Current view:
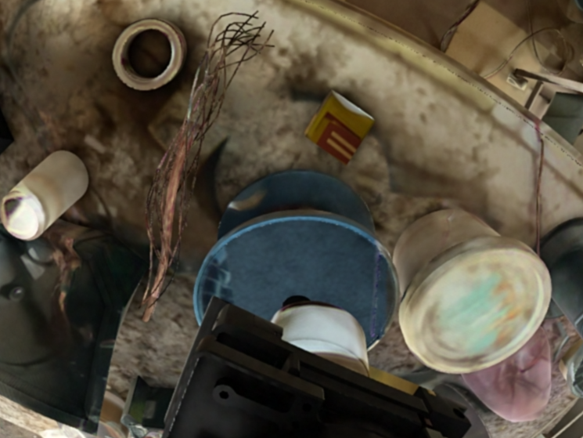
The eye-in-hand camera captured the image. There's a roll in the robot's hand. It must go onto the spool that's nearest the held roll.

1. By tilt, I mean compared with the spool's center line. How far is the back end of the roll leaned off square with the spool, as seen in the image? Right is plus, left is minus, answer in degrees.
-13°
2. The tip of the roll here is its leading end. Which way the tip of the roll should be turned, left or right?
It should be turned to the left.
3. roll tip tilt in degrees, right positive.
13
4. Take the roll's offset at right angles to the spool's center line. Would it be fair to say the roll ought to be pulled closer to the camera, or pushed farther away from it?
pushed
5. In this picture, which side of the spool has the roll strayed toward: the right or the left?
It has strayed toward the right.
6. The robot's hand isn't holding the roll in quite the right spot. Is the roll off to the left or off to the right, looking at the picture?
It's off to the right.
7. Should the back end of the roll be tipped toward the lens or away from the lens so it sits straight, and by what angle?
Away from the lens, 3°
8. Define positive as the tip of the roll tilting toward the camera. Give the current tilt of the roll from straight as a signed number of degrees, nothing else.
-3
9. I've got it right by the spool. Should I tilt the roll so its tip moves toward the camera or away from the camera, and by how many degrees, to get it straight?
Tip toward the camera, 3°
